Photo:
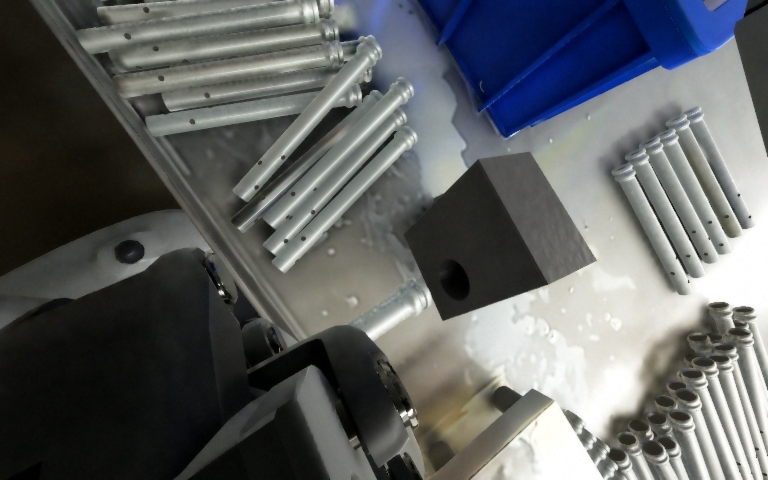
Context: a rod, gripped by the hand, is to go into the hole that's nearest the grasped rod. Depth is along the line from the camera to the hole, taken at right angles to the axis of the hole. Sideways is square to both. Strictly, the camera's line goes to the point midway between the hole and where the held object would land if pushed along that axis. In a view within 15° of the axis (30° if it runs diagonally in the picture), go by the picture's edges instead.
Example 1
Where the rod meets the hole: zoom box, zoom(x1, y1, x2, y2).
zoom(340, 190, 510, 360)
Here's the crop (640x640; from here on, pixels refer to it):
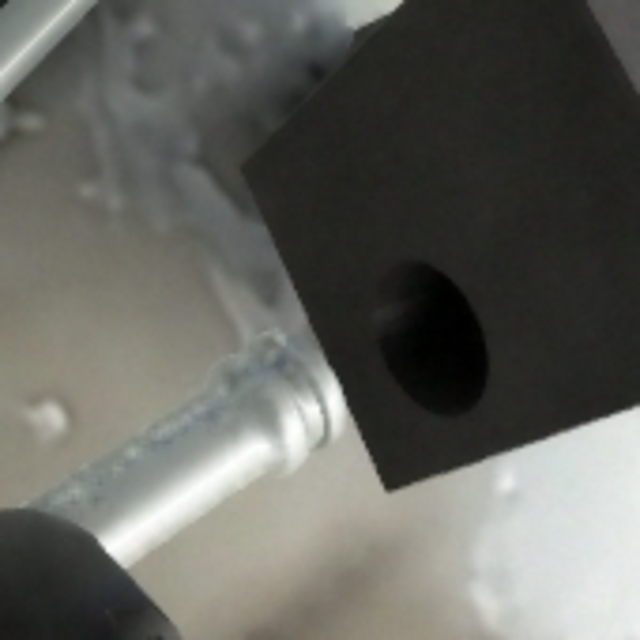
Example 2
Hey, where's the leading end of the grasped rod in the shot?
(305, 381)
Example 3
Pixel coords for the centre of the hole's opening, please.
(427, 338)
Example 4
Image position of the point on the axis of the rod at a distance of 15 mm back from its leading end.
(205, 448)
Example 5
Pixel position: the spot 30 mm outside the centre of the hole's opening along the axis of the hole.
(227, 416)
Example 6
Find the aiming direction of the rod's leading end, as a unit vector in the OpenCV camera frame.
[0.79, -0.41, 0.46]
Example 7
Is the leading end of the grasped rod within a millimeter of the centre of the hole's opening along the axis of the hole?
No
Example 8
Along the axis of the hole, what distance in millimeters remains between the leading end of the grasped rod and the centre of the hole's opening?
18.8 mm
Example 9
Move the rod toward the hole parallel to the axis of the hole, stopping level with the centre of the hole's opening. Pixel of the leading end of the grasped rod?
(426, 335)
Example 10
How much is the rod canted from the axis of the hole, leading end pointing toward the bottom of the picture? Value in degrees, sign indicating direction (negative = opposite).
-11
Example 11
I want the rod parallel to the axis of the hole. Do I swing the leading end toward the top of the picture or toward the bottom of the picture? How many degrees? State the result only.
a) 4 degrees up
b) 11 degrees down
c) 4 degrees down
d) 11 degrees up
b
